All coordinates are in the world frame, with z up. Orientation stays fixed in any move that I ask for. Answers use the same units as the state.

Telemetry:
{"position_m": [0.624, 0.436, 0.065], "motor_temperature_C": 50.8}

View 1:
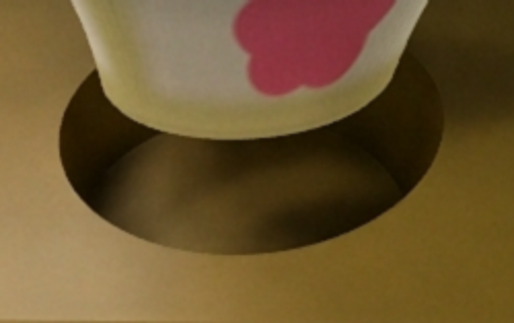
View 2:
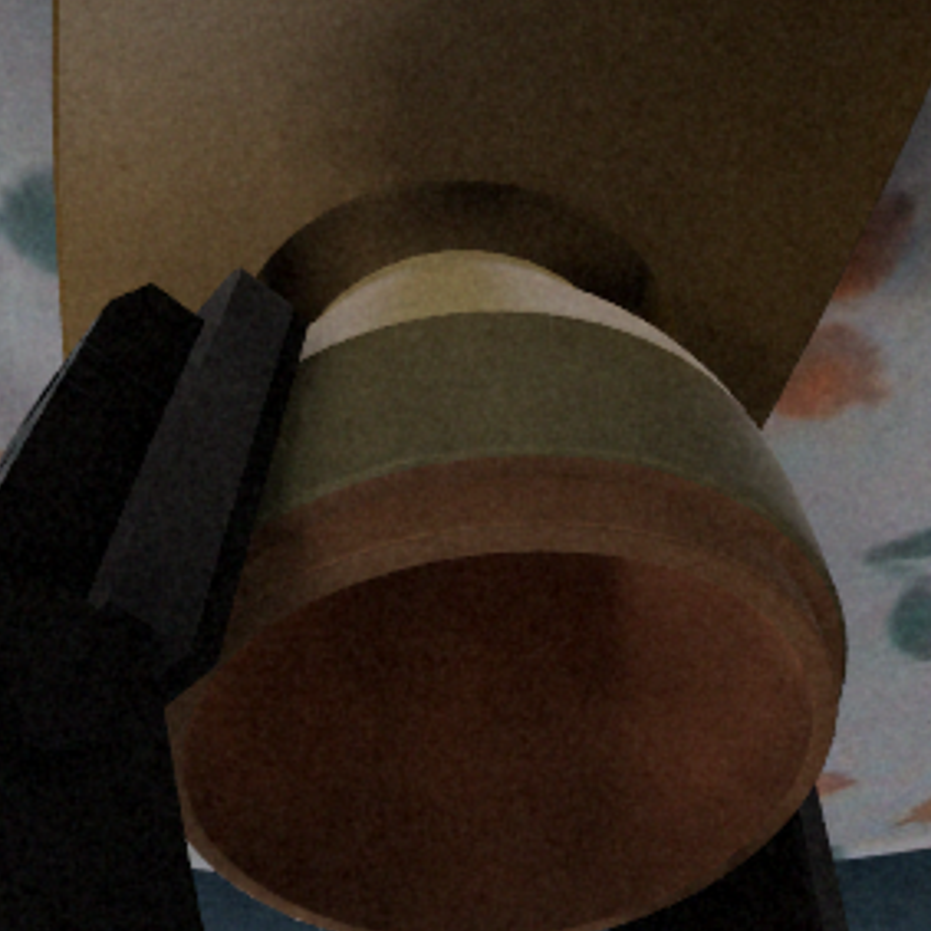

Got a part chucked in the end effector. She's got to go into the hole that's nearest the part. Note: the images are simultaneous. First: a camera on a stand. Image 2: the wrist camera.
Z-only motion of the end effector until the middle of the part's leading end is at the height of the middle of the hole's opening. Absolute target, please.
[0.624, 0.436, 0.058]

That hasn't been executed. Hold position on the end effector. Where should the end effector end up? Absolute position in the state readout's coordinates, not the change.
[0.624, 0.436, 0.065]
